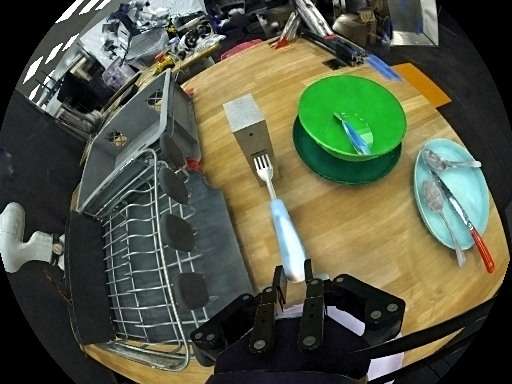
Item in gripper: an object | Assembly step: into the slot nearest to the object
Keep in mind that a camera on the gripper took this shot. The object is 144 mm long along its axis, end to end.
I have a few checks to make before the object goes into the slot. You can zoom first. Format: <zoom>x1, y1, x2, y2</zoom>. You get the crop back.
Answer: <zoom>210, 110, 310, 210</zoom>
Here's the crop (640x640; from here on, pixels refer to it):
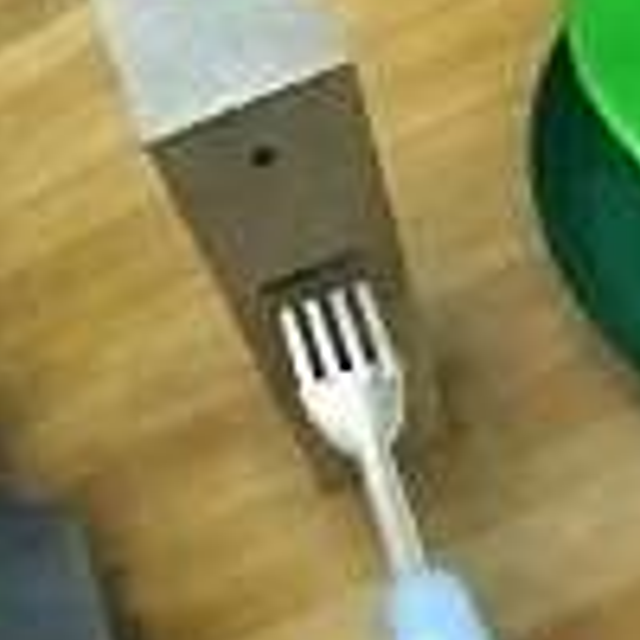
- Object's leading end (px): (322, 296)
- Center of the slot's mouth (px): (308, 273)
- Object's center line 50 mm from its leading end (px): (405, 546)
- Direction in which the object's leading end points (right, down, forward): [-0.26, -0.90, 0.34]
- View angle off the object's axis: 60 deg
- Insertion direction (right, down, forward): [-0.31, -0.85, 0.43]
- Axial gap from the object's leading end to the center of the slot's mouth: 0.003 m
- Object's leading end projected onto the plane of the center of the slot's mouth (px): (316, 282)
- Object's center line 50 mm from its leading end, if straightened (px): (421, 530)
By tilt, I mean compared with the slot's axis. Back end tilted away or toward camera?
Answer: away
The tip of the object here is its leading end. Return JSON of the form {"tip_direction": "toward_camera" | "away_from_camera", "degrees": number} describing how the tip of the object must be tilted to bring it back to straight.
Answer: {"tip_direction": "away_from_camera", "degrees": 5}
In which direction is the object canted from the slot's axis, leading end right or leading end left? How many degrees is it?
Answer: Right, 4 deg
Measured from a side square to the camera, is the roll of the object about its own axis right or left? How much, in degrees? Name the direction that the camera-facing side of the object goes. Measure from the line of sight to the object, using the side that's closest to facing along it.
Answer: Left, 1 deg
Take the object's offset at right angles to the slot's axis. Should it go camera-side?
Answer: Yes.
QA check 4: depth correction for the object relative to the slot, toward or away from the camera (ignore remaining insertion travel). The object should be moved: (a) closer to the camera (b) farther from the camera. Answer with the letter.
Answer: a
